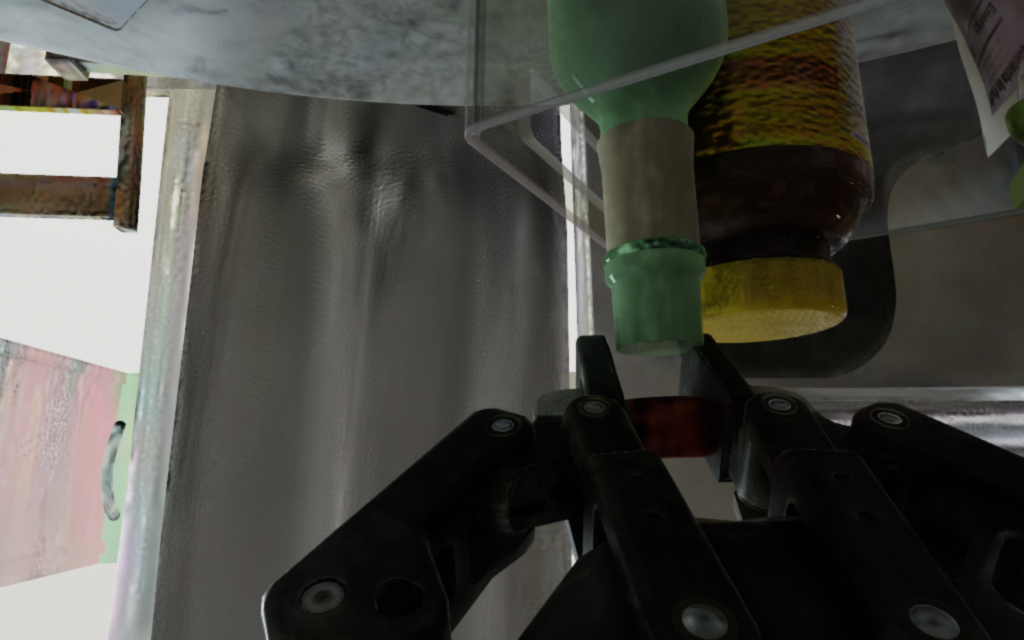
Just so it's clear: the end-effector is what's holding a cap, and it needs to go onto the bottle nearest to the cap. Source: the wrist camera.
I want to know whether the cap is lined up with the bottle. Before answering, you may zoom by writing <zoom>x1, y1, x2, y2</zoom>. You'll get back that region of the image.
<zoom>520, 280, 710, 470</zoom>
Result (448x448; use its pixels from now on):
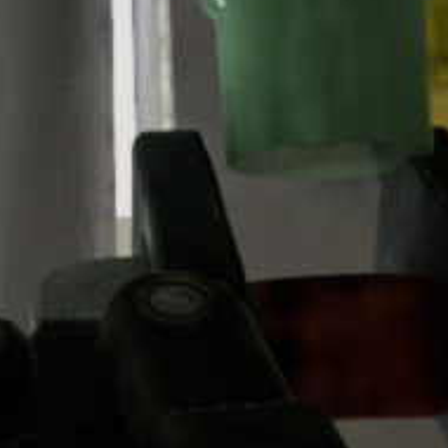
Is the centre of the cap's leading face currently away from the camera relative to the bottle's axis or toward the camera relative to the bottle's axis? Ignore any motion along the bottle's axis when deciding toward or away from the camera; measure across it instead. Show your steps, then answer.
Leading end at [316, 287], bottle at [328, 162]
Gap along the axis ≈ 13.6 mm
Pushed straight on, it lands at [307, 155]
Its miss has a component of 8.4 px toward the camera
Scale that way ≈ 1.72 px/mm
Offset = 8.4 / 1.72 = 4.9 mm
Answer: toward
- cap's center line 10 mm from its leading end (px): [324, 387]
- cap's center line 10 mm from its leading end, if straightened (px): [322, 387]
